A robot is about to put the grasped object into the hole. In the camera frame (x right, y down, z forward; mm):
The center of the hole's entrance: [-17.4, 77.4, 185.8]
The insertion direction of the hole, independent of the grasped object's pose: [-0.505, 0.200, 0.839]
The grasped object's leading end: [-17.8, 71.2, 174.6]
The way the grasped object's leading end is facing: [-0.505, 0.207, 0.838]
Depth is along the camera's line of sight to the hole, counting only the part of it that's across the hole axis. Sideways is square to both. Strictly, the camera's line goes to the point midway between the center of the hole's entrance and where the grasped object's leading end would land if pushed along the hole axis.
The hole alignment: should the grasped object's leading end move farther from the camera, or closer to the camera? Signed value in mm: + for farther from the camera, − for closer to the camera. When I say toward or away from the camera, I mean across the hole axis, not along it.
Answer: 7.4
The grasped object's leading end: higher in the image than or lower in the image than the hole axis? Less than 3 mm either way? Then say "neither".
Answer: neither
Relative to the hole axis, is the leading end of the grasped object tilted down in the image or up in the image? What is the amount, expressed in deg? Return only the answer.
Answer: Down, 0.4 degrees
